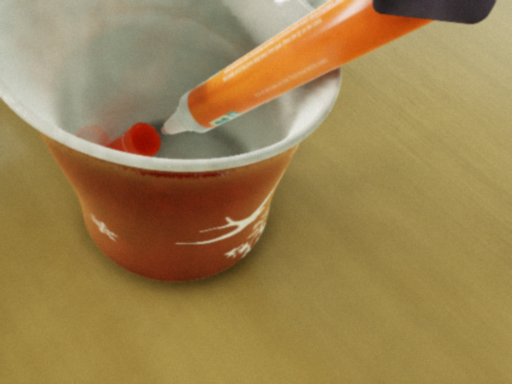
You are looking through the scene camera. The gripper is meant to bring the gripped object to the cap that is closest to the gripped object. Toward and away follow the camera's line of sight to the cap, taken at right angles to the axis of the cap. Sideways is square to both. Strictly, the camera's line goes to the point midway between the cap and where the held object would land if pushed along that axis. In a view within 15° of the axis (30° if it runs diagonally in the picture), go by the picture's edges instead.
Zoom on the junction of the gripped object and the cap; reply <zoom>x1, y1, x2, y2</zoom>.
<zoom>100, 90, 220, 210</zoom>
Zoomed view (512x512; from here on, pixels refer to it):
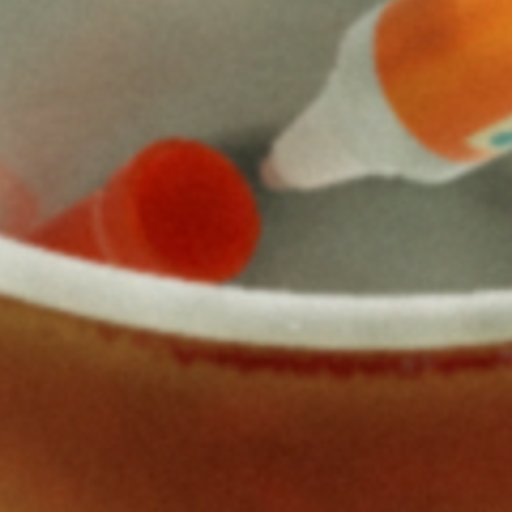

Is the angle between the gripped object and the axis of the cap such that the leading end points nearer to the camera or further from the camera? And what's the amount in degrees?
further, 1°

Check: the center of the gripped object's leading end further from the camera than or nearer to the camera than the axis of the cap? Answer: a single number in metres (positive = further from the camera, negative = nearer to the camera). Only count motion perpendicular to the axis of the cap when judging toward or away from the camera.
0.0093

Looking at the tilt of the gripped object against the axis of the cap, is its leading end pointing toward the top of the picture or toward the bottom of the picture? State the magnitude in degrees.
down, 3°

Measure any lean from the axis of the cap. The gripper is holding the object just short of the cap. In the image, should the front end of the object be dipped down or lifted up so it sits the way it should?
up
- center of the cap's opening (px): (194, 211)
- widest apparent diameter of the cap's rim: 130 px
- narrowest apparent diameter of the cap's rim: 104 px
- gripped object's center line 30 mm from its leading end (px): (446, 77)
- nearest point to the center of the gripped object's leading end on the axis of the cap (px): (205, 206)
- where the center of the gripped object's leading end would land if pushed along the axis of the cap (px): (260, 181)
